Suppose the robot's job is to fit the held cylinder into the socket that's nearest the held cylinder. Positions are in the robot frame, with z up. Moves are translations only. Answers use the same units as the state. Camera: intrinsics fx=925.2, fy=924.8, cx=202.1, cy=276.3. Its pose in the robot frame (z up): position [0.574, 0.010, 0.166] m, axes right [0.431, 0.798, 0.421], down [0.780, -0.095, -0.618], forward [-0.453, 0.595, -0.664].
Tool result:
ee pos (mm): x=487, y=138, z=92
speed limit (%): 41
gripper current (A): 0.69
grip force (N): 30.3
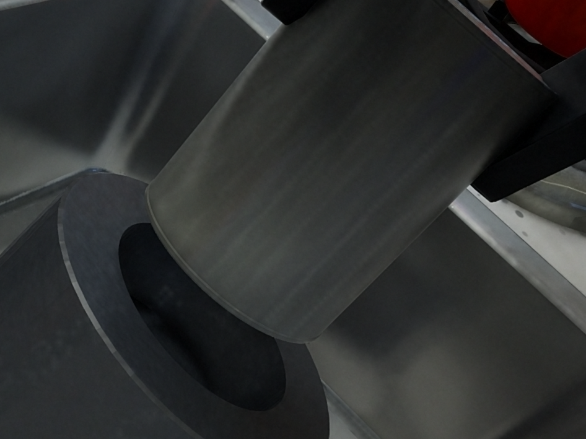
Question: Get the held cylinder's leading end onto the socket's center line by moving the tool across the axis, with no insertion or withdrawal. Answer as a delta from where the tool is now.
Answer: x=3, y=4, z=-2
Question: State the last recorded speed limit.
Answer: 41%
